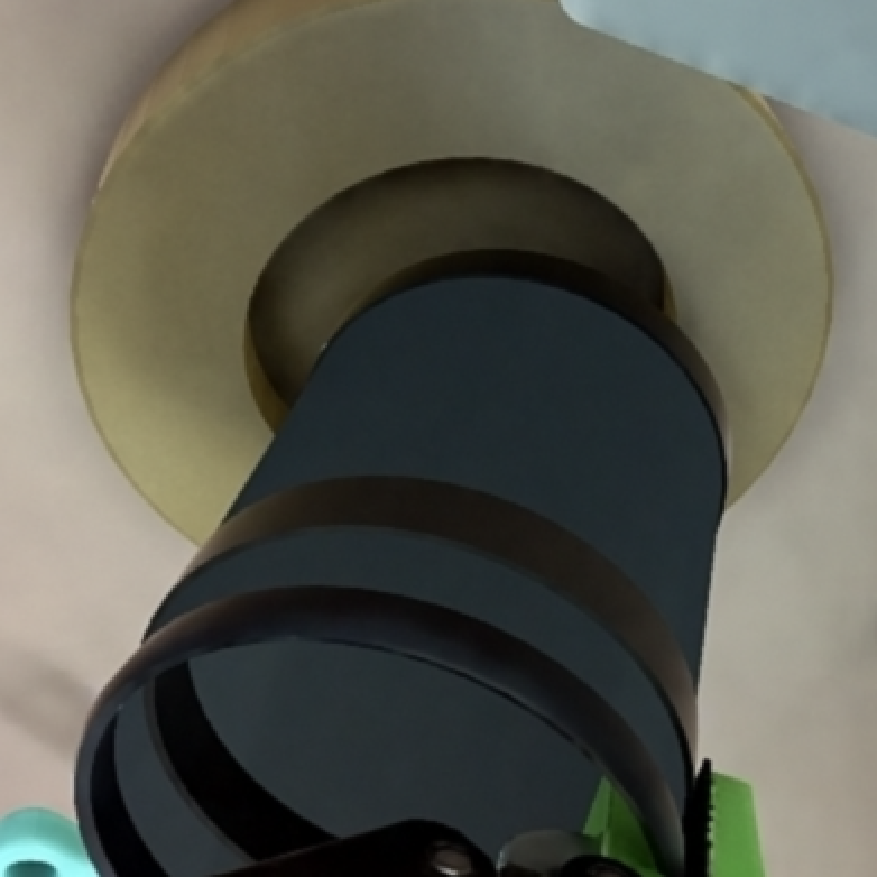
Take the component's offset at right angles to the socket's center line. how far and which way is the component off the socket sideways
8.0 mm right
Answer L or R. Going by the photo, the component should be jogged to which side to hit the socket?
L
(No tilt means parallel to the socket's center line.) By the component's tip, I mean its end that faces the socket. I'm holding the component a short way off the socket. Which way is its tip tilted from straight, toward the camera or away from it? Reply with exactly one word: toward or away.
away
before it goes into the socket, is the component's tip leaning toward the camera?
no
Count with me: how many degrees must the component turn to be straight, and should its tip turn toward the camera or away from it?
6.4 degrees, toward the camera.
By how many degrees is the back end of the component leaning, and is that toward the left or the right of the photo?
16.5°, toward the left.
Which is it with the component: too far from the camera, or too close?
Too far from the camera, 12.5 mm.
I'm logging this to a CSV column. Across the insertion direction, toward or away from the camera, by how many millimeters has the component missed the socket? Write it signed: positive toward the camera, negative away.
-12.5
